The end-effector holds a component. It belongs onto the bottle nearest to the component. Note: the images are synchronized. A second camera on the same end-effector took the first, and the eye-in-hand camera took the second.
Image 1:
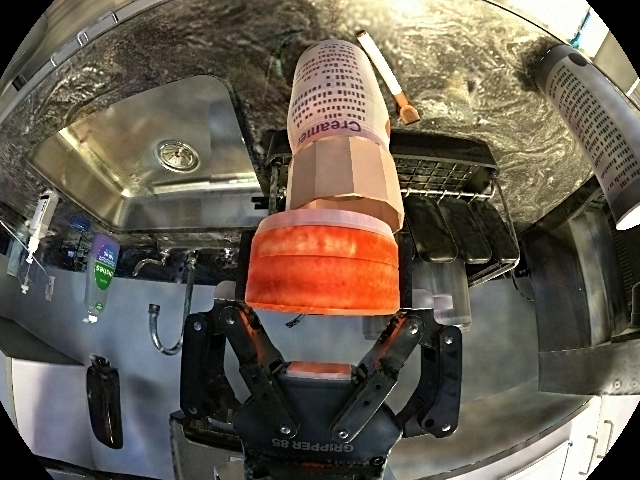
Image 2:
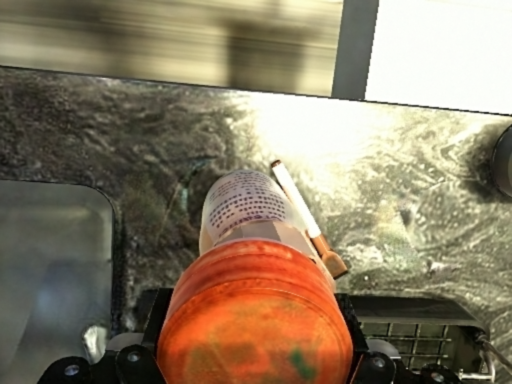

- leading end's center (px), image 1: (325, 233)
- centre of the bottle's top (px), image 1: (344, 226)
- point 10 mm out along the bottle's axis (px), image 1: (345, 243)
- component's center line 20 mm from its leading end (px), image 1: (323, 273)
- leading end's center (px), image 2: (252, 302)
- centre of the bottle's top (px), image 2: (271, 308)
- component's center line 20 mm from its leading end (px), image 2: (253, 333)
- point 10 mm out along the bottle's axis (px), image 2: (274, 320)
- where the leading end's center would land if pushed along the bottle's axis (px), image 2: (250, 294)
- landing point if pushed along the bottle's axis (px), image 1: (325, 220)

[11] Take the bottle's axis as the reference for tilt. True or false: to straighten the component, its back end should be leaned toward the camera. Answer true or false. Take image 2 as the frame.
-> true

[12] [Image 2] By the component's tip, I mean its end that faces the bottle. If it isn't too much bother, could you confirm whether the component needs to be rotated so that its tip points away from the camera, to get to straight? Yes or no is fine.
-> Yes

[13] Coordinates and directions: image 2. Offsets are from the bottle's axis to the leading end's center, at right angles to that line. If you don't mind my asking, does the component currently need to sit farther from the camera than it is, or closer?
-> farther

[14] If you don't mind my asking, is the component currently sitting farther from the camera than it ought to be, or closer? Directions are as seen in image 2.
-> closer

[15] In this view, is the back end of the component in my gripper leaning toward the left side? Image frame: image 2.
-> Yes

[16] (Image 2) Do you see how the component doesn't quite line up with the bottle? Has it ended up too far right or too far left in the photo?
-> It's ended up too far left.

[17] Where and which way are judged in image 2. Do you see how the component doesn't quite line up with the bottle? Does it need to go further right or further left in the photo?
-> It needs to go further right.

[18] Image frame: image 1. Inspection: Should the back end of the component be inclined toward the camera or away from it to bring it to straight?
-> The back end should be inclined 8° toward the camera.

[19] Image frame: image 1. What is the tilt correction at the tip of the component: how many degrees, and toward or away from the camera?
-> 8° away from the camera
